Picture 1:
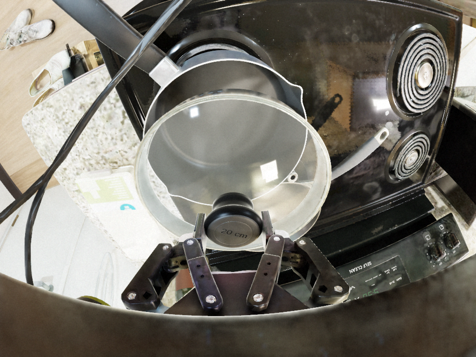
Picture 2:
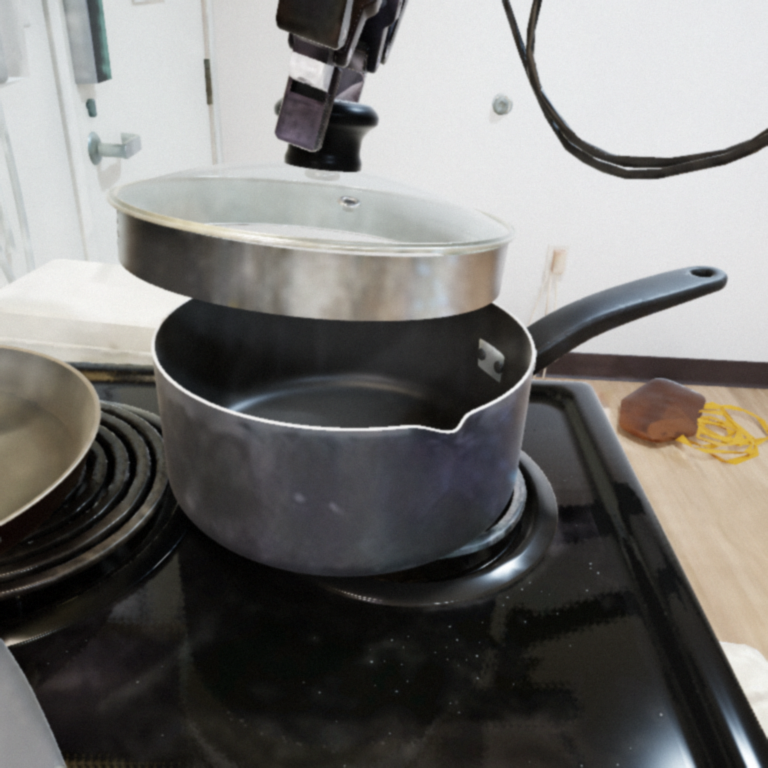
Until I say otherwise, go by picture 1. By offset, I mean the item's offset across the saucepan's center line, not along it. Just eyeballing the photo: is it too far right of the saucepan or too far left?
It's too far left.

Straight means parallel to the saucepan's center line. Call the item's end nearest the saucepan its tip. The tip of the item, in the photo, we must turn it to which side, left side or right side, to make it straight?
left

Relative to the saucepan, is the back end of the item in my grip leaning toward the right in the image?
No

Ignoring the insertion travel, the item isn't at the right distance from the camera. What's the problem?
It's too far from the camera.

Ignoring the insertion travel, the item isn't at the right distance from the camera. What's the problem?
It's too far from the camera.

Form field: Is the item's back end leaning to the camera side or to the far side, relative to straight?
The back end leans 4° to the camera side.

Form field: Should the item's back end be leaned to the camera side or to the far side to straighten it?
The back end should be leaned 4° to the far side.
